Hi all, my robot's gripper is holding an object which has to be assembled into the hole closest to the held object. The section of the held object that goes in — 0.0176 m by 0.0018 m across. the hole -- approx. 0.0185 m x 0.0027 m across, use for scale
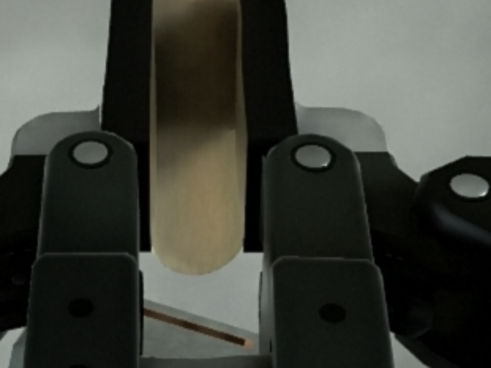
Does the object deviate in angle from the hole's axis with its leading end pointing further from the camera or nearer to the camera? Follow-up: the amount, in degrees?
further, 6 deg

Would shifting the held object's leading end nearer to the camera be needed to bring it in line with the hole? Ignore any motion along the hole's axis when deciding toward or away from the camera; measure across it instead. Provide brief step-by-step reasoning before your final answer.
Leading end at [198, 273], hole at [192, 326]
Gap along the axis ≈ 4.8 mm
Pushed straight in, it lands at [192, 296]
Its miss has a component of 28.8 px further from the camera
Scale that way ≈ 2.63 px/mm
Offset = 28.8 / 2.63 = 11.0 mm
So: yes

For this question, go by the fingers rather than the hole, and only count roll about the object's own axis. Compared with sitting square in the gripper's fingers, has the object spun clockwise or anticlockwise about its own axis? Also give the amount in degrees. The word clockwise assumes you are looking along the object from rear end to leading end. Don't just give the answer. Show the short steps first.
Across its leading end, its midline runs from [171, 276] to [225, 270]
Square in the fingers, that would run from [170, 273] to [226, 273]
So it's rolled about 13° anticlockwise
So: anticlockwise, 13 deg

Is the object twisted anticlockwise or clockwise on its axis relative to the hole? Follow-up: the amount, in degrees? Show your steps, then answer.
Across its leading end, its midline runs from [171, 276] to [225, 270]
Matched to the hole, that would run from [171, 270] to [226, 275]
So it's rolled about 24° anticlockwise
So: anticlockwise, 24 deg

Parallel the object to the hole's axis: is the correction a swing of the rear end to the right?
yes

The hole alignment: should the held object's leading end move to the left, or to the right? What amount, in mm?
right, 1.4 mm

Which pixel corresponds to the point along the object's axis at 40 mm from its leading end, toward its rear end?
[198, 60]

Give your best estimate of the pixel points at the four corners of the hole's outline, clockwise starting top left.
[142, 307], [245, 339], [243, 346], [139, 314]

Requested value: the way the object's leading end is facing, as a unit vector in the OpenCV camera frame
[0.04, 0.90, 0.44]

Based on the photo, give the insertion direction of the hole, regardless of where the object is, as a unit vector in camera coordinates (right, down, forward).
[-0.20, 0.90, 0.38]

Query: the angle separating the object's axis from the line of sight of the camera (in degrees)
60 deg

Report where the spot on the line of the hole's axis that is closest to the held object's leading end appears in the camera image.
[199, 302]
